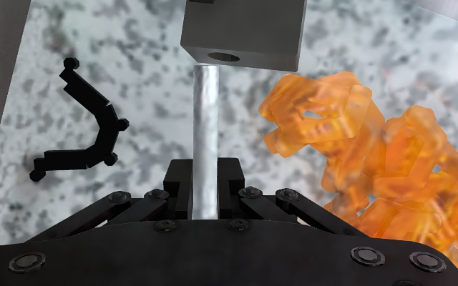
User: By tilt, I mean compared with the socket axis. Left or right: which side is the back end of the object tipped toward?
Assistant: Right
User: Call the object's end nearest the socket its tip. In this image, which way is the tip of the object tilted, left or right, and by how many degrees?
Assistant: Left, 7 degrees
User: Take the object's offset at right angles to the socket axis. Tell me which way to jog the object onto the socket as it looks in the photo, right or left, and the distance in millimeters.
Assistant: Right, 5 millimeters
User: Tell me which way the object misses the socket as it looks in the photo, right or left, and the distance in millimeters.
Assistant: Left, 5 millimeters
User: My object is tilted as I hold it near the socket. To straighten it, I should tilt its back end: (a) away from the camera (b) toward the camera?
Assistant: b
